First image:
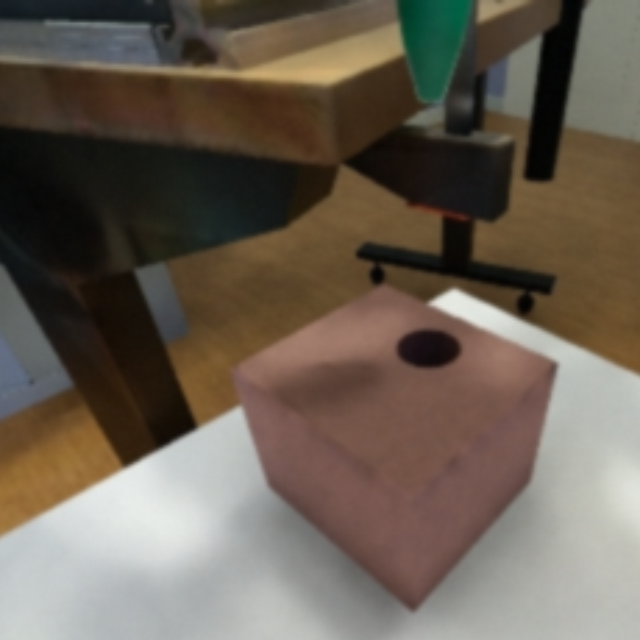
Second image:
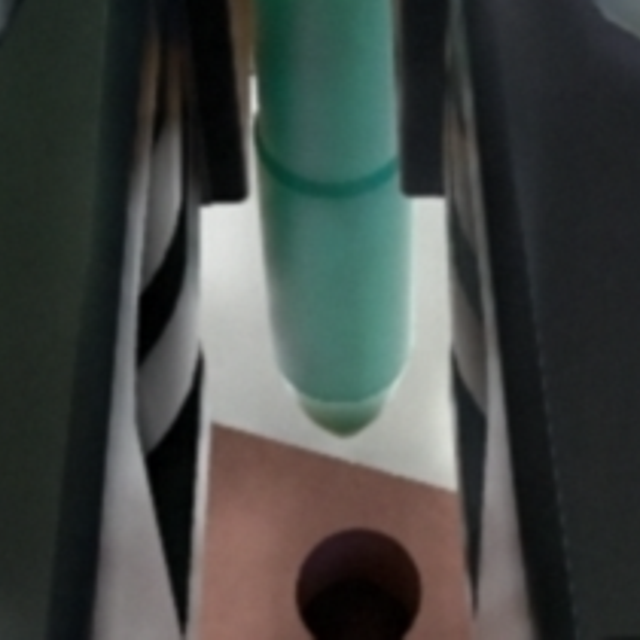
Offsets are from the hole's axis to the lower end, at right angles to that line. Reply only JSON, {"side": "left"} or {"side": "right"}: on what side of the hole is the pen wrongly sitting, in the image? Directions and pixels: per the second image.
{"side": "left"}

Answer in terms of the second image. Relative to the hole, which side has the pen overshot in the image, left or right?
Left

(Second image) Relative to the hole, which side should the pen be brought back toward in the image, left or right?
Right

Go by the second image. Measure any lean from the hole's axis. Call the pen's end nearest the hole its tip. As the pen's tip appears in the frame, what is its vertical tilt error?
Tip tilted down

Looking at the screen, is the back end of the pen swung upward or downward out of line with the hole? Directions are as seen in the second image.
upward

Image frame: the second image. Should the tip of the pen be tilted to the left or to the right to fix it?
The tip should be tilted to the left.

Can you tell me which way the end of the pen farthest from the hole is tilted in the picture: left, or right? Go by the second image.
Left

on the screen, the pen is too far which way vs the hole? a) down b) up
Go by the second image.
b

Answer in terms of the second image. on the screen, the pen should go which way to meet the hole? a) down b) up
a

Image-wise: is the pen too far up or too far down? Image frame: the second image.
Too far up
